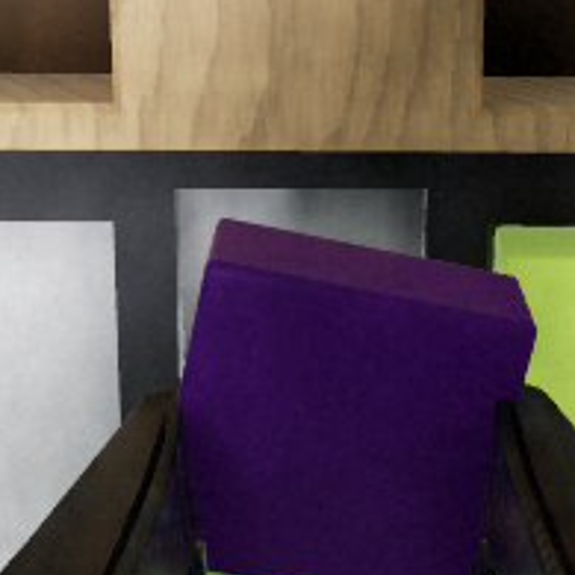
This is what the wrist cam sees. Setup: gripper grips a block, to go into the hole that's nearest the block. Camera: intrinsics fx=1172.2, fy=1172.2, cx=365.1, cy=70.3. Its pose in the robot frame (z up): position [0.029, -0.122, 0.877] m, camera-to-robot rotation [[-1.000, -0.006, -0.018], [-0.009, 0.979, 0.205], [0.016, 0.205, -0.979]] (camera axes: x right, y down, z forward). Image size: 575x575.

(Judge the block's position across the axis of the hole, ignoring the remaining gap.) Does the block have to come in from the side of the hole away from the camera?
No
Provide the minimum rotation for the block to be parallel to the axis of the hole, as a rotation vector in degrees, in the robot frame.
[1, 1, 0]
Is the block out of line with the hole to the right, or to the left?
right
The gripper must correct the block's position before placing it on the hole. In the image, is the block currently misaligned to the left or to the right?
To the right
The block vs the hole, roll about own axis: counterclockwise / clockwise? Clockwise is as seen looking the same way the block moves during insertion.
clockwise
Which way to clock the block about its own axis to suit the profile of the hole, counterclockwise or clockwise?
counterclockwise
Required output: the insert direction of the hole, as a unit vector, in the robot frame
[0.00, 0.00, -1.00]
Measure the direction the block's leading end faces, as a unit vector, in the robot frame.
[0.01, -0.02, -1.00]
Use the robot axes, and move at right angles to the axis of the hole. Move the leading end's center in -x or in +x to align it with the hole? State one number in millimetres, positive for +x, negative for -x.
5
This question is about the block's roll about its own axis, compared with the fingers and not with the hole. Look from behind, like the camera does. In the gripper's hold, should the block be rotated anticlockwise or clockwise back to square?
It should be rotated anticlockwise by 13 degrees.
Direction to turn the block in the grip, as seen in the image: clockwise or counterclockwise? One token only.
counterclockwise
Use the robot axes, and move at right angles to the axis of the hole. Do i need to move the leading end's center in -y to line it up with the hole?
no
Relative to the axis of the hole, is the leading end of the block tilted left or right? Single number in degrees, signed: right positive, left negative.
-1
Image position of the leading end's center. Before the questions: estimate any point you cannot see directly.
(337, 382)
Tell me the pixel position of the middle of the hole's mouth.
(301, 306)
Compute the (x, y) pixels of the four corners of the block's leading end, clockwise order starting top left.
(218, 213), (519, 274), (447, 540), (161, 487)
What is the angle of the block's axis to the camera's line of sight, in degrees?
28
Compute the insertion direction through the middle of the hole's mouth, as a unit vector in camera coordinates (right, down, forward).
[-0.02, -0.21, 0.98]
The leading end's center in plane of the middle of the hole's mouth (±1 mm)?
no
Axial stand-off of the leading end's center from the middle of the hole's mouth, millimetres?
34 mm
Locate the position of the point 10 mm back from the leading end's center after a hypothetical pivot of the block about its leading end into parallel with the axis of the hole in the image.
(336, 439)
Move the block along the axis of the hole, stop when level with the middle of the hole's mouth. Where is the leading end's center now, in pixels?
(339, 248)
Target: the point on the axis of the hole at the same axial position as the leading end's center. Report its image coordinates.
(286, 457)
